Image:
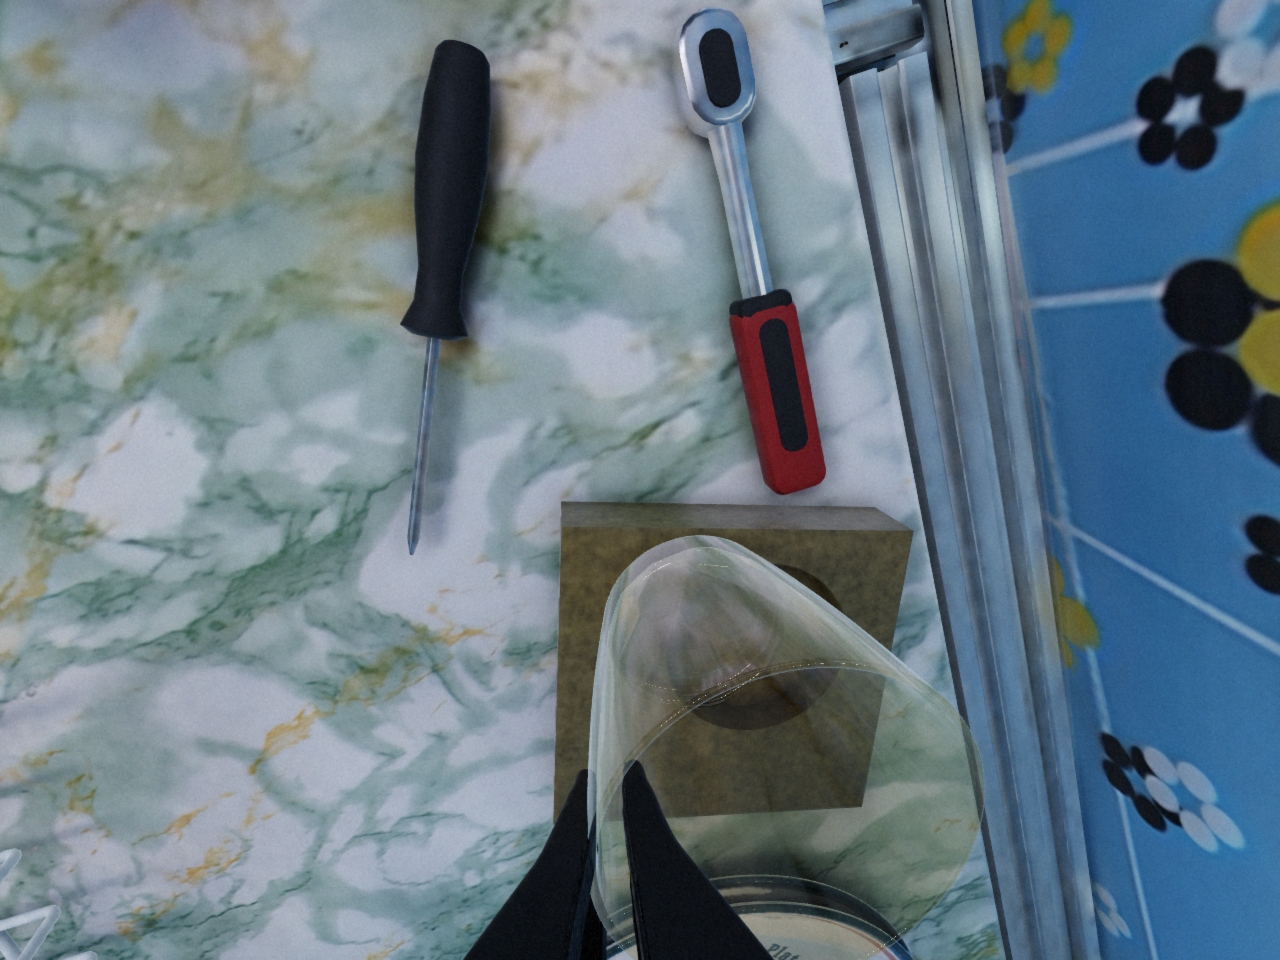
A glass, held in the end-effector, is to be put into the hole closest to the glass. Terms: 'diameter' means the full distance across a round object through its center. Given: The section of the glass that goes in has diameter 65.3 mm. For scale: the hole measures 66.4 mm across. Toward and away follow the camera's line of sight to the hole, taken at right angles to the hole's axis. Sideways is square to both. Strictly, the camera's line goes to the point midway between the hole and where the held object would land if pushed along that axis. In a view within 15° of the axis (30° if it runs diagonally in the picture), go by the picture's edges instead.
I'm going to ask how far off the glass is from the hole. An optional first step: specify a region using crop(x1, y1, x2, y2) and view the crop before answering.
crop(390, 280, 1030, 920)
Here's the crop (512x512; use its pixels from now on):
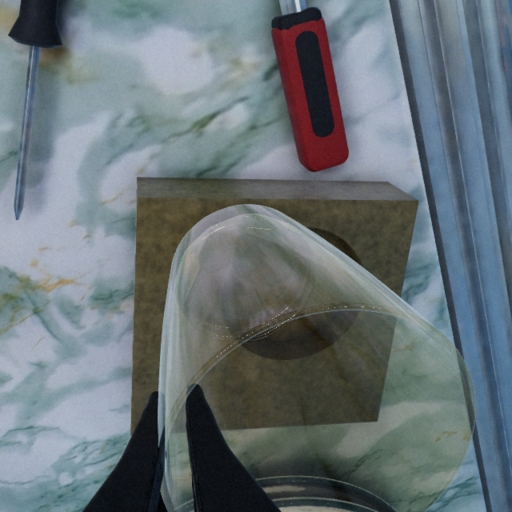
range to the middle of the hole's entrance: 22.8 cm
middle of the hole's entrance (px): (294, 296)
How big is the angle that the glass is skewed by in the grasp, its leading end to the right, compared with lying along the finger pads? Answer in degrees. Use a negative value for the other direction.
-4
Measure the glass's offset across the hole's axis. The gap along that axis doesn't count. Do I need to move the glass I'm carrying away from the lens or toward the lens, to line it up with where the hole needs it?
I need to move it away from the lens.
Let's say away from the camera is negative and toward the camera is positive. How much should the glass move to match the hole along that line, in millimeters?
-24.9 mm
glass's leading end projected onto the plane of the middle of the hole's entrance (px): (241, 268)
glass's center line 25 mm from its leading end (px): (255, 301)
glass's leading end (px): (241, 269)
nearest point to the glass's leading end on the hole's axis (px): (295, 296)
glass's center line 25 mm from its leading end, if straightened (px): (255, 300)
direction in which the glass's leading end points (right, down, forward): [-0.14, -0.28, 0.95]
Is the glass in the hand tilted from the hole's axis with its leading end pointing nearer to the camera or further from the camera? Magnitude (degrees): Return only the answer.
1° nearer
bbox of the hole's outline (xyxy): [221, 226, 365, 360]
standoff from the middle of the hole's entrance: 0.7 mm
